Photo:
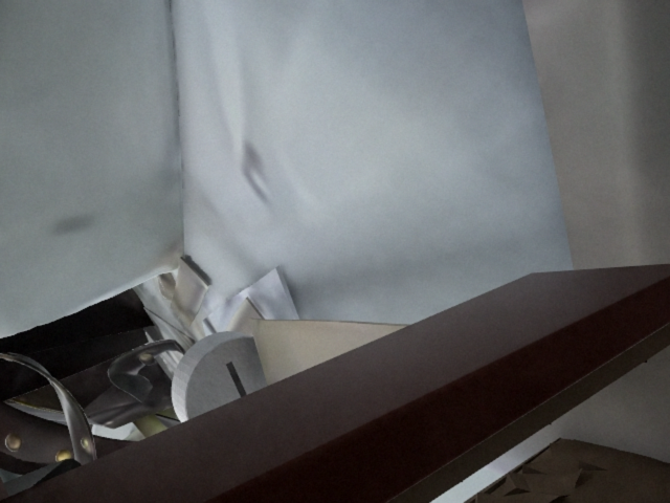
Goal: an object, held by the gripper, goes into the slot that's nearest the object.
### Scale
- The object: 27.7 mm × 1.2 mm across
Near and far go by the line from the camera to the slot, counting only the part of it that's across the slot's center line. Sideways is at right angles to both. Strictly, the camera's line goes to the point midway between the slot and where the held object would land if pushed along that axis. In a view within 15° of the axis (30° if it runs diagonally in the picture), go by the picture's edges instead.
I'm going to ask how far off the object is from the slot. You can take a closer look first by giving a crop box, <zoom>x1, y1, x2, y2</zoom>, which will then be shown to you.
<zoom>160, 240, 400, 480</zoom>
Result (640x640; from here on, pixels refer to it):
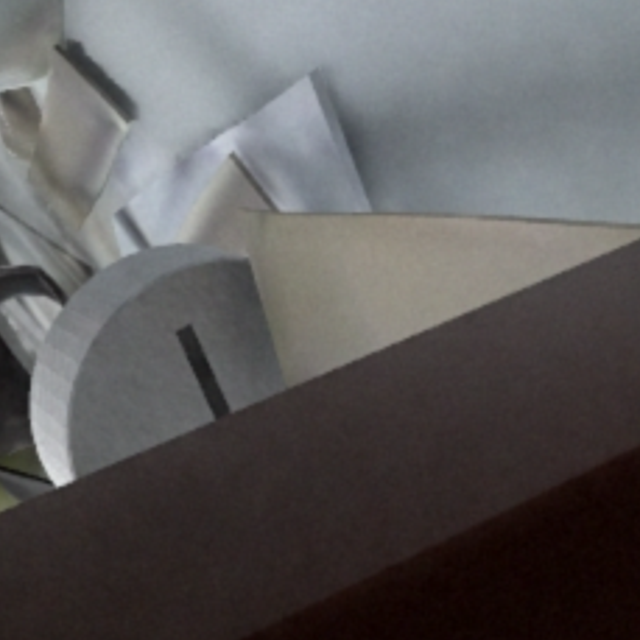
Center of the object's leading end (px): [263, 296]
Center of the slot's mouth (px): [222, 413]
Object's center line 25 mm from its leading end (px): [312, 306]
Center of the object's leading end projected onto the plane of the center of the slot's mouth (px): [255, 293]
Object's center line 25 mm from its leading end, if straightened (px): [336, 321]
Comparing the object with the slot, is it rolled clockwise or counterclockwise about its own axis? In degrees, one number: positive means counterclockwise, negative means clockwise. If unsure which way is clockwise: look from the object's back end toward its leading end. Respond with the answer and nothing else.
-9
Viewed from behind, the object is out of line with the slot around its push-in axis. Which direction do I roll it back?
Counterclockwise
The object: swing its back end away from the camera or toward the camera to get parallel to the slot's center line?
Away
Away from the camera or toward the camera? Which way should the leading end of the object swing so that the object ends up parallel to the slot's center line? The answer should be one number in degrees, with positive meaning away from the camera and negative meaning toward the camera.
-9
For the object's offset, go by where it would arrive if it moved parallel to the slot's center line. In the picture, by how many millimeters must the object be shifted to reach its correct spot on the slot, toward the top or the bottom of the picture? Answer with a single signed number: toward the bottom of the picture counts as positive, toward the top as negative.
+17.7 mm
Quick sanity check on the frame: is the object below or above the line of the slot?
Above
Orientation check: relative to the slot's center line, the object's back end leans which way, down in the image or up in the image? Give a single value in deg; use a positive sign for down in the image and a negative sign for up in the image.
-1
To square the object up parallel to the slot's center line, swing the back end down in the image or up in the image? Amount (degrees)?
1° down
